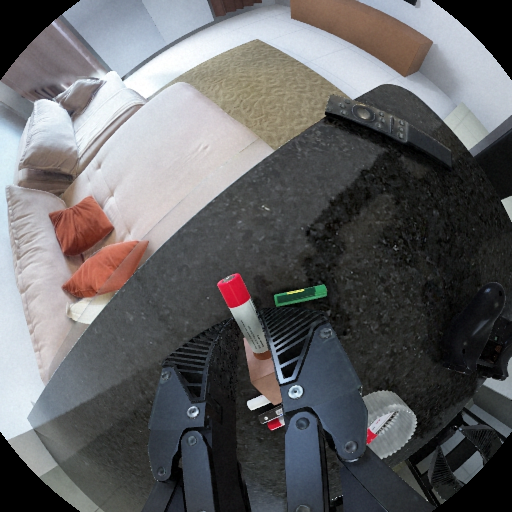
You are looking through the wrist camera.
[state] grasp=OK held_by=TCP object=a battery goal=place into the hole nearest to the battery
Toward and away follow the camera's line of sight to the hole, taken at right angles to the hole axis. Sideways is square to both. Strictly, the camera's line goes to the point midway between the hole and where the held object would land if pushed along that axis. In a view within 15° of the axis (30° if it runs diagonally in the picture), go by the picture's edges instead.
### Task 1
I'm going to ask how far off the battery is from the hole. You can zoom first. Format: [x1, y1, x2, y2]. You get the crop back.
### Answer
[210, 280, 310, 380]
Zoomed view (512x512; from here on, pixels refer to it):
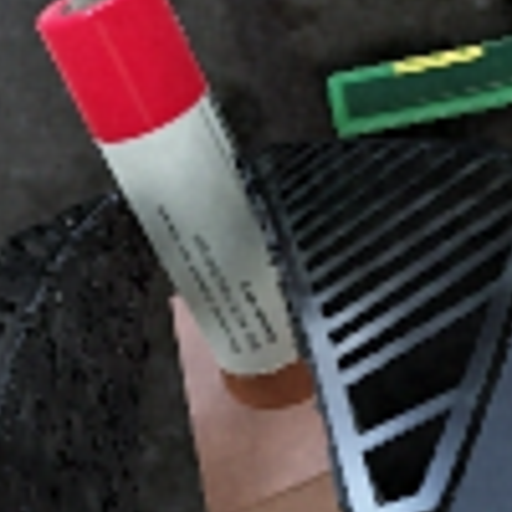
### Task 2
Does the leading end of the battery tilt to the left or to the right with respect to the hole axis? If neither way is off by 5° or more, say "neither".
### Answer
Left
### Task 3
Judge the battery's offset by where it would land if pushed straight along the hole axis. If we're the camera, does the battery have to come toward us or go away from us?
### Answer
toward us
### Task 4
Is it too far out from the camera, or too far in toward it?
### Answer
Too far out from the camera, 1.7 mm.
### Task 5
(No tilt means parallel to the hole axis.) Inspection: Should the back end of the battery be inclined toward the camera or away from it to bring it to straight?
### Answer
The back end should be inclined 8° toward the camera.
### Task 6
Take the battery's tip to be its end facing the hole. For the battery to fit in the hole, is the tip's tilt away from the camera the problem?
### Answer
No
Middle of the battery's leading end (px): (270, 339)
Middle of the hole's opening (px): (292, 346)
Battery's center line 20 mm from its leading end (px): (203, 212)
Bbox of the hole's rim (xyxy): [221, 287, 365, 409]
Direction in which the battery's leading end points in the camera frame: [0.40, 0.90, 0.18]
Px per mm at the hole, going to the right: 8.1
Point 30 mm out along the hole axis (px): (174, 179)
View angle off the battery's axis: 57°
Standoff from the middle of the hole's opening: 1.6 mm
